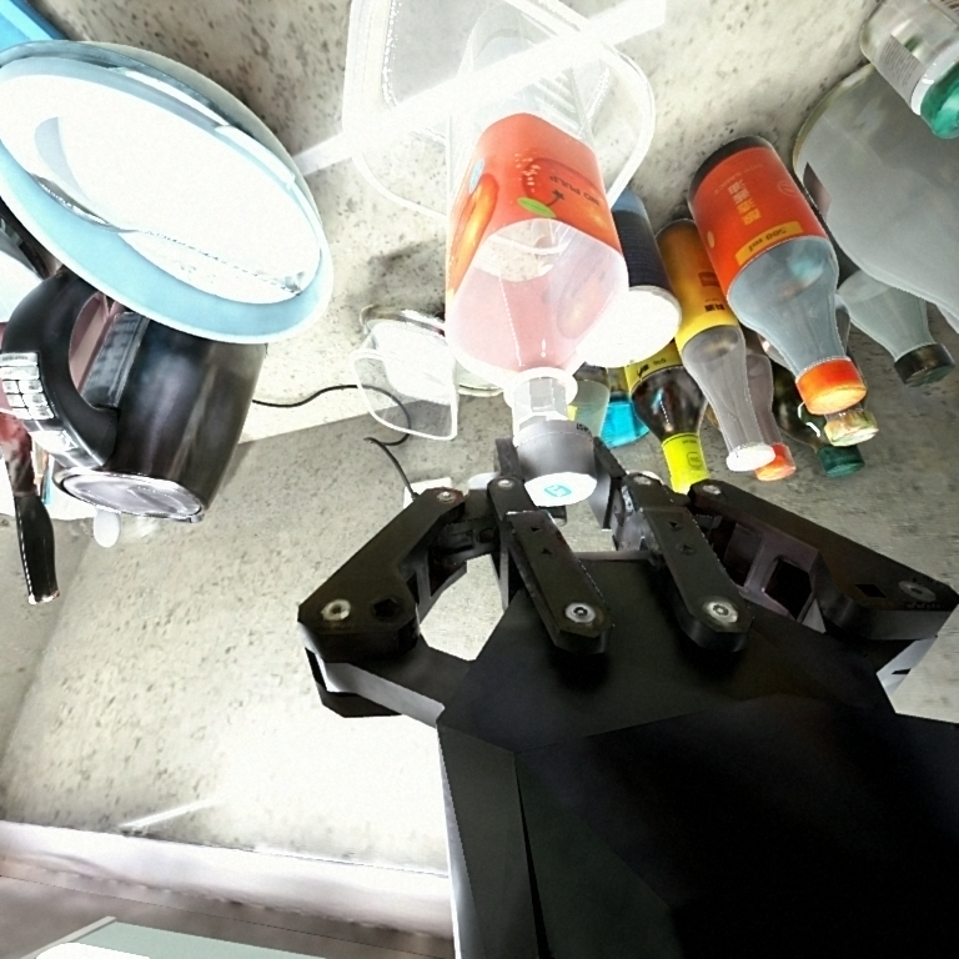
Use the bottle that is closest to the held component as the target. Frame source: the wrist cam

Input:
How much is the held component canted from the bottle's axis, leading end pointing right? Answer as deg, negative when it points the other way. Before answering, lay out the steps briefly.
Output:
Leading end at [551, 440]
20 mm back along its center line: [557, 486]
If it were straight, that would be at [556, 486]
The difference has a component of 0.8 px right
At about 2.7 px/mm, that's 0.8 / 2.7 = 0.3 mm
Its tail end leans asin(0.3 / 20) = 1° that way, so its leading end points left
Answer: -1
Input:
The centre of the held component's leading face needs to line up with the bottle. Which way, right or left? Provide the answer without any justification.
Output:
left
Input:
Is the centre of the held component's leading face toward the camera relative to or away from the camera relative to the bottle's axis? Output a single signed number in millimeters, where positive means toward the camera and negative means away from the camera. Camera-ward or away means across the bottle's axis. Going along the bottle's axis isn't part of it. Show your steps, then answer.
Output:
Leading end at [551, 440], bottle at [541, 428]
Gap along the axis ≈ 15.0 mm
Pushed straight on, it lands at [547, 409]
Its miss has a component of 17.5 px toward the camera
Scale that way ≈ 1.28 px/mm
Offset = 17.5 / 1.28 = 13.7 mm
Answer: 13.7
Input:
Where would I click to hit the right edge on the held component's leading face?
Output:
[592, 435]
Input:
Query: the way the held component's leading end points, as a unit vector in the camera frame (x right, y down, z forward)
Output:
[-0.04, -0.90, 0.43]
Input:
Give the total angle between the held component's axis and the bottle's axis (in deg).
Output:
1
